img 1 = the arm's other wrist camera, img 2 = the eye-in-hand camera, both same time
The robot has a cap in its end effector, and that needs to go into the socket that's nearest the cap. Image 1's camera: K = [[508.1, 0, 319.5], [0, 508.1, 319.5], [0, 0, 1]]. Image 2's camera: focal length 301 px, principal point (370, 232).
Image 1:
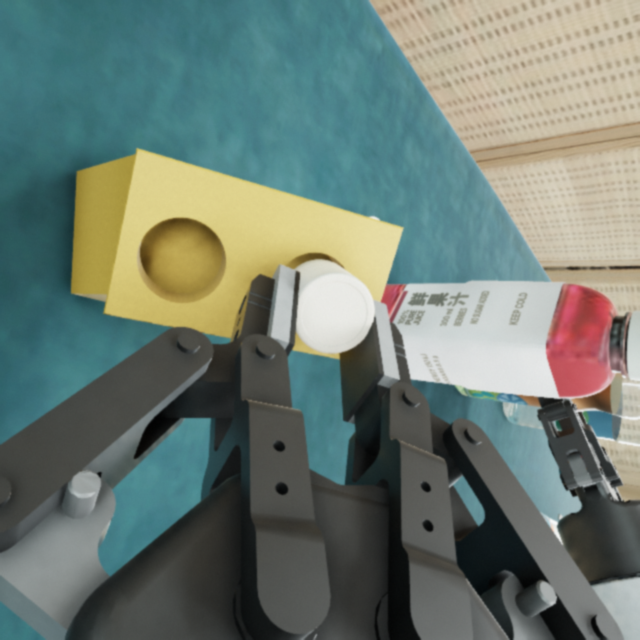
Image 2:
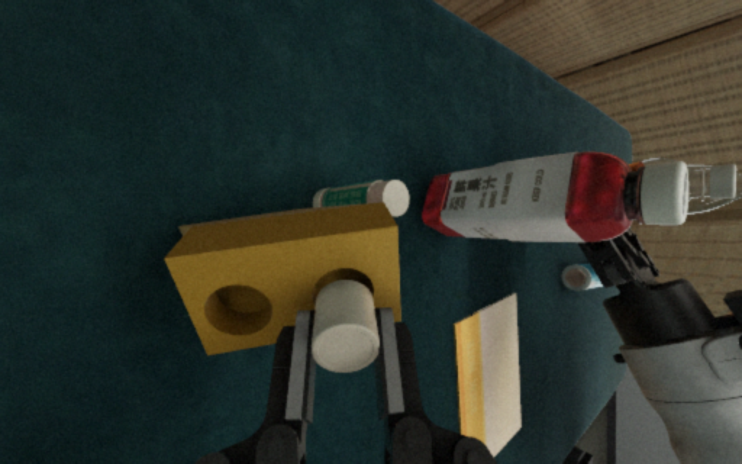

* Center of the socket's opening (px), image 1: (313, 292)
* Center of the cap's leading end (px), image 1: (318, 295)
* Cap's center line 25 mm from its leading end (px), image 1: (334, 313)
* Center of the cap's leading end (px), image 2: (344, 302)
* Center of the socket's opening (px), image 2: (343, 294)
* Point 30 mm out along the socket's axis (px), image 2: (350, 344)
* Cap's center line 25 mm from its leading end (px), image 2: (345, 348)
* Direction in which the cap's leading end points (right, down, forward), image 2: [-0.10, -0.46, 0.88]
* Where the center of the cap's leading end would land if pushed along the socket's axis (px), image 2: (343, 294)
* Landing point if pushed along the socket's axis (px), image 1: (313, 291)
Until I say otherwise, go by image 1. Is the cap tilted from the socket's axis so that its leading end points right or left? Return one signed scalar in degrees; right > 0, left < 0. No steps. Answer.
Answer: 4
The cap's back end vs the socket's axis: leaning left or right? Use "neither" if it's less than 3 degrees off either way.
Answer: Left
